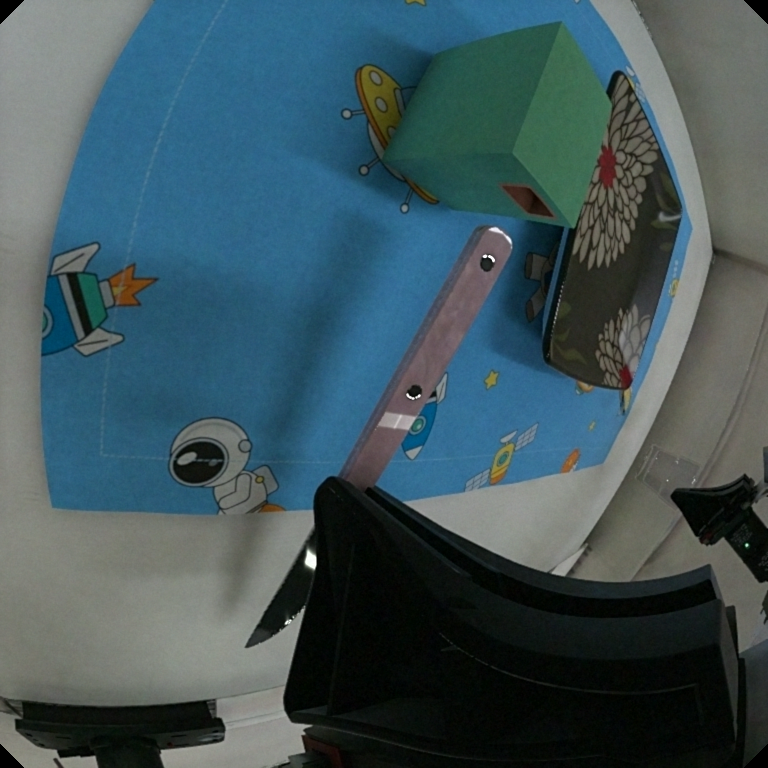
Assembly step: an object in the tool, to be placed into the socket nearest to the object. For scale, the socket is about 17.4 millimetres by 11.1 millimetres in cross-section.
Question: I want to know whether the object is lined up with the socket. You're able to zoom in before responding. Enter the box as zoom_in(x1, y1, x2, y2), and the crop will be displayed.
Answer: zoom_in(400, 120, 650, 370)
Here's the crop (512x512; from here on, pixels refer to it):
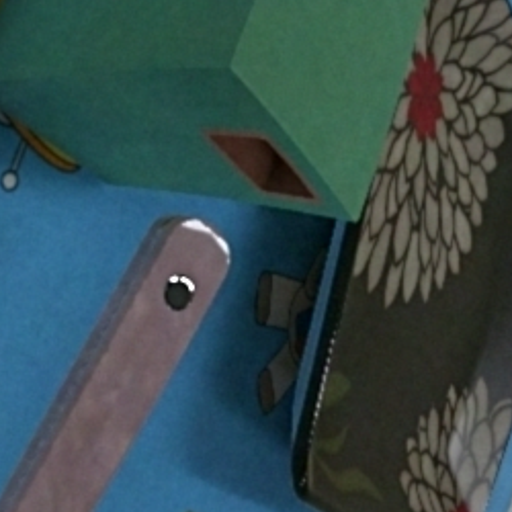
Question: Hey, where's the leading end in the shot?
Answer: (202, 223)
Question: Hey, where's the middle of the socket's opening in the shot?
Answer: (263, 166)
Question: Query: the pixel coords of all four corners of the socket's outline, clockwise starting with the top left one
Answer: (205, 133), (266, 138), (317, 200), (260, 190)
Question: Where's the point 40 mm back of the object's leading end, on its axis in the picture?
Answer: (77, 450)
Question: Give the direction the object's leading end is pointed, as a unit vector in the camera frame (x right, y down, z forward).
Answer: [0.47, -0.85, -0.25]
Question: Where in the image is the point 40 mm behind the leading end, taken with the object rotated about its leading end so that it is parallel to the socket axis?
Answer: (101, 463)
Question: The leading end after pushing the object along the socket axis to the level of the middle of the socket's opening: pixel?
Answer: (230, 156)
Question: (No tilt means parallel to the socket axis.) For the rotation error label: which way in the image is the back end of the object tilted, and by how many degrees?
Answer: Left, 6°
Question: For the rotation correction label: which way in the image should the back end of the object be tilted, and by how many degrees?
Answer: Right, 6°
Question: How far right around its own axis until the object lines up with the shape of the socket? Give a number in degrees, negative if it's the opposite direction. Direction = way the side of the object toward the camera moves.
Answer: 13
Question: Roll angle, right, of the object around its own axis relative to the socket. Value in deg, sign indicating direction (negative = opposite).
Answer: -13
